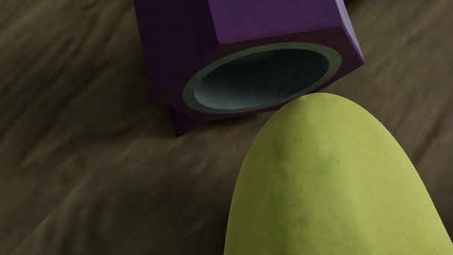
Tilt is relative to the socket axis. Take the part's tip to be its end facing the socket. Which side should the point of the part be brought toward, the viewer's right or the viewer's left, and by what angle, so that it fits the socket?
The viewer's left, 12°

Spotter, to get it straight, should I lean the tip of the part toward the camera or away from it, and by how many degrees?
Toward the camera, 4°

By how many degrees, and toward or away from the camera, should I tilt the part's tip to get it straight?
4 degrees, toward the camera.

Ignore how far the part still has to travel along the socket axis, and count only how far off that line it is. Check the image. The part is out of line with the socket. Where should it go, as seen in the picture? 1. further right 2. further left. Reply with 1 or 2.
2

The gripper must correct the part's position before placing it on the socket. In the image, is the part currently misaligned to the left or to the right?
To the right
